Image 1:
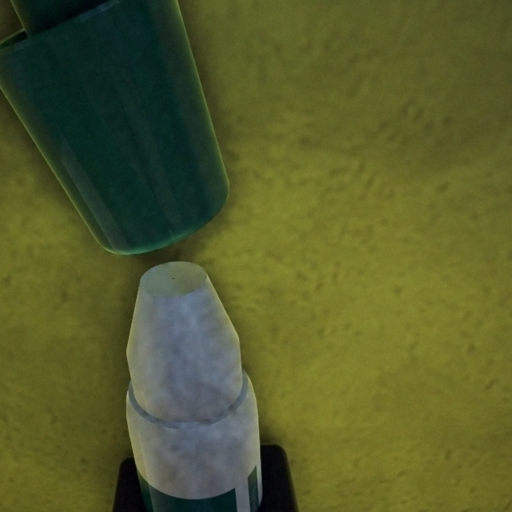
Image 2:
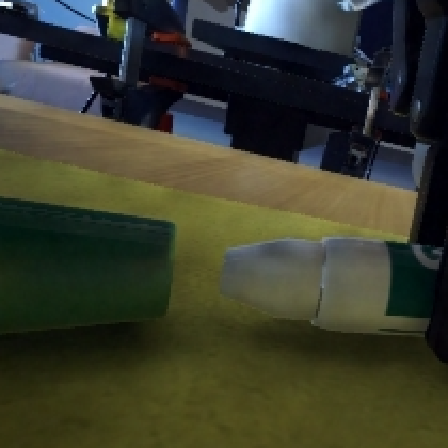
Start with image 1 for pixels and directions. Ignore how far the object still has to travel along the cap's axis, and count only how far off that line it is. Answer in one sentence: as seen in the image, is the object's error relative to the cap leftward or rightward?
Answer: Its error is leftward.
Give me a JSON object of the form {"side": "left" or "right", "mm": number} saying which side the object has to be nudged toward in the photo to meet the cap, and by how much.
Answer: {"side": "right", "mm": 2.1}
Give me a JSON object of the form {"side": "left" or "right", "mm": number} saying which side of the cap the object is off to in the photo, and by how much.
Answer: {"side": "left", "mm": 2.1}
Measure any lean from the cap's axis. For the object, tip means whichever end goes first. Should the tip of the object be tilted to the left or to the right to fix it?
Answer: The tip should be tilted to the left.
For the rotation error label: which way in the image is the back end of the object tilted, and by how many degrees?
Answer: Left, 14.7°
